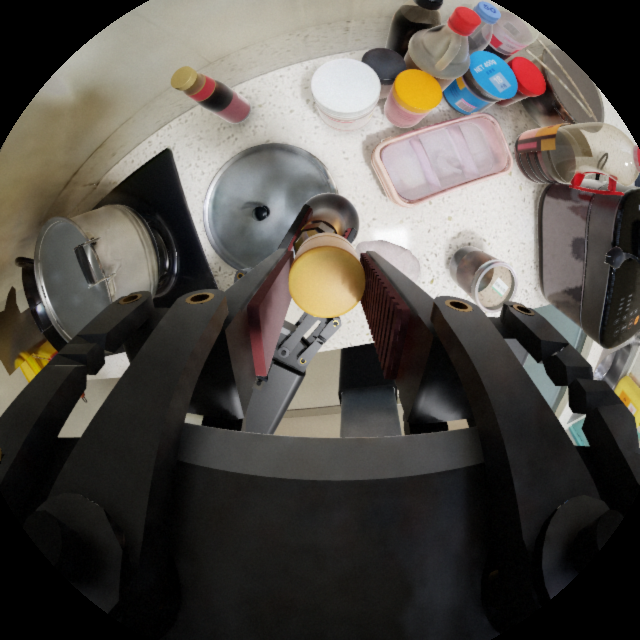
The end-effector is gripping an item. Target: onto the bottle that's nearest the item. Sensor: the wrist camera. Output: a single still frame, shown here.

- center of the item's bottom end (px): x=326, y=261
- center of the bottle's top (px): x=313, y=247
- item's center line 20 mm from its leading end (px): x=326, y=274
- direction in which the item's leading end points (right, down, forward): [0.02, -0.51, 0.86]
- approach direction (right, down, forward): [0.10, -0.47, 0.88]
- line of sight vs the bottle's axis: 13.7°
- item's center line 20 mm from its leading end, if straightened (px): x=323, y=272
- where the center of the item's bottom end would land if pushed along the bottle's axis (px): x=329, y=250
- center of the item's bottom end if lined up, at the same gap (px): x=306, y=258

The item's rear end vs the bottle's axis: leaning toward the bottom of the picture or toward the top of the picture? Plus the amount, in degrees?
down, 2.7°

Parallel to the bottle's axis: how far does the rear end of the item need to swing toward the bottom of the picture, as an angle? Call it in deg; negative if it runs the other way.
-2.7

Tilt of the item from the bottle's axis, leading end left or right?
left

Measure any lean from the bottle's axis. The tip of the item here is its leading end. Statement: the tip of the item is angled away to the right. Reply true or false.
false

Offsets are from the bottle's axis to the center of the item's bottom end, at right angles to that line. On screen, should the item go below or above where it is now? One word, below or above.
above

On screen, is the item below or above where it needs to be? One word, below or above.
below
